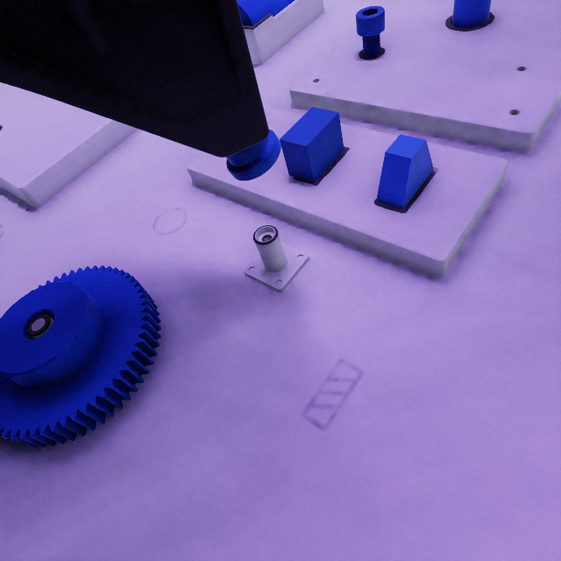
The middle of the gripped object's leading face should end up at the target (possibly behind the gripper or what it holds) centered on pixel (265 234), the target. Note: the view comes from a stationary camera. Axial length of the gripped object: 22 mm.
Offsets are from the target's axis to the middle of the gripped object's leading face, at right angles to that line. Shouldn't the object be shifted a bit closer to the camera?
No

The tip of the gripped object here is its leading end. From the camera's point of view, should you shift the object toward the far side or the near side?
The far side

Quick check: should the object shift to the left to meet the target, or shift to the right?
It should shift to the left.

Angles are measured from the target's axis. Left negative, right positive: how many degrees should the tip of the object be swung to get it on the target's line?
-17°

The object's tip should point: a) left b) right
a
